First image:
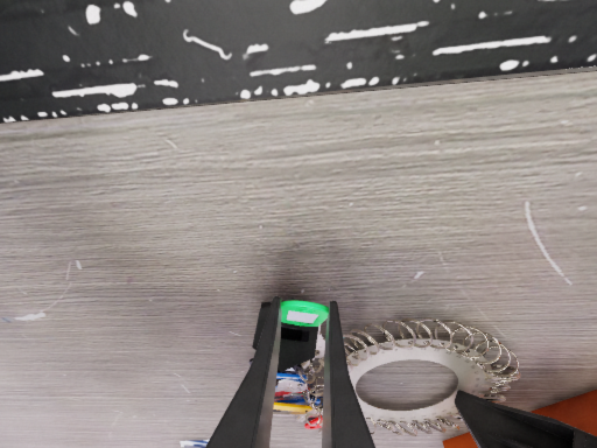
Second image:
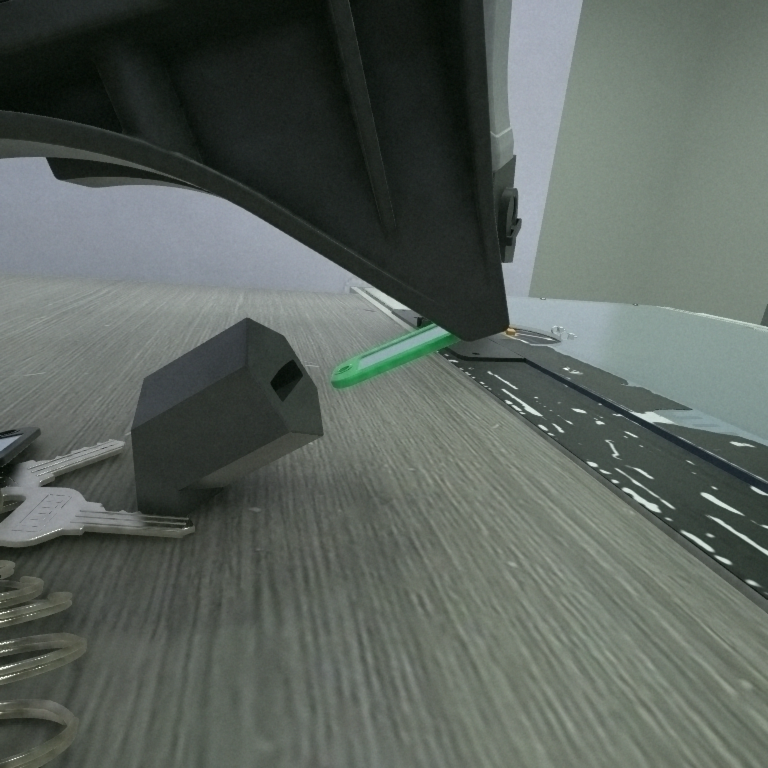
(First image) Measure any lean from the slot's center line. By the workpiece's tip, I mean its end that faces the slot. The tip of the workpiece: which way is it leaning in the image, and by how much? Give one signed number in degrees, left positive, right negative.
-3°

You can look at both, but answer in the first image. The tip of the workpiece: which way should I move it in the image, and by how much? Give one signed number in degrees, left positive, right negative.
3°

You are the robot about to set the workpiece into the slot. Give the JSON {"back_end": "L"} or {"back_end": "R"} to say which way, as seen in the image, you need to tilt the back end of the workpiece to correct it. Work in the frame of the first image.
{"back_end": "R"}

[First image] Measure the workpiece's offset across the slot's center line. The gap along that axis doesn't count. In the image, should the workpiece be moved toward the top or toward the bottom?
Bottom

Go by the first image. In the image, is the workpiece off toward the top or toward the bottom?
Top

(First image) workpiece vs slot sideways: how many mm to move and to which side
5 mm, left

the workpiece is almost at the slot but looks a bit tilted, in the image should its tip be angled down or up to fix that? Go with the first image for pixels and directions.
its tip should be angled up.

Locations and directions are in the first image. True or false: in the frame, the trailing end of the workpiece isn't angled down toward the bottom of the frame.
True
